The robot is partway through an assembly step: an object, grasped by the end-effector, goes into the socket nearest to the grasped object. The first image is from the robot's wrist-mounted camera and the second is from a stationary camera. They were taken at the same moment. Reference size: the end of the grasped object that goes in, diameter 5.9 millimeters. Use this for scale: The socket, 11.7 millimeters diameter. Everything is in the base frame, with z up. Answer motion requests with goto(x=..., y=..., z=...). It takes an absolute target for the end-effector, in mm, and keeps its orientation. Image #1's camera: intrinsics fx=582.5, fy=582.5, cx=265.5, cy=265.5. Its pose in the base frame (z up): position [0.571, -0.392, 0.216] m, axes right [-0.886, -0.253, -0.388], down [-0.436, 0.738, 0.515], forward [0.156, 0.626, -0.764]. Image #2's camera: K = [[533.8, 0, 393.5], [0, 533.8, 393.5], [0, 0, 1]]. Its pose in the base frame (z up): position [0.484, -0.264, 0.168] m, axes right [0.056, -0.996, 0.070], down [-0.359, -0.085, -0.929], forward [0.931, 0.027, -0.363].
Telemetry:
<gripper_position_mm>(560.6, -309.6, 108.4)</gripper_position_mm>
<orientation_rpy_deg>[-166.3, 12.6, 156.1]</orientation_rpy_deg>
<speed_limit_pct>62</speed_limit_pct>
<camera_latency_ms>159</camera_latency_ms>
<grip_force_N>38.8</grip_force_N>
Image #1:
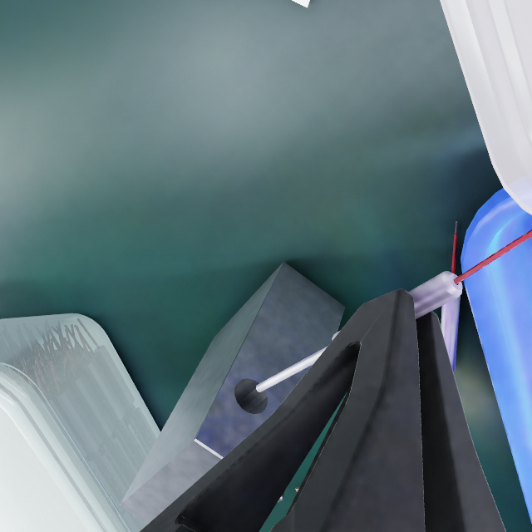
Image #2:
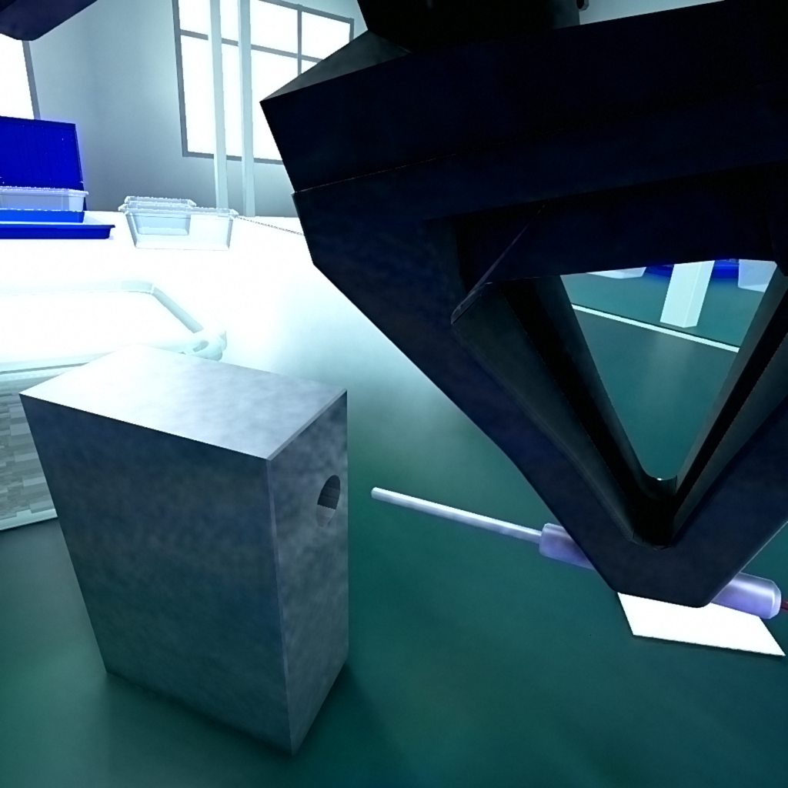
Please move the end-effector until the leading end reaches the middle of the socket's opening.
goto(x=562.3, y=-299.8, z=104.1)
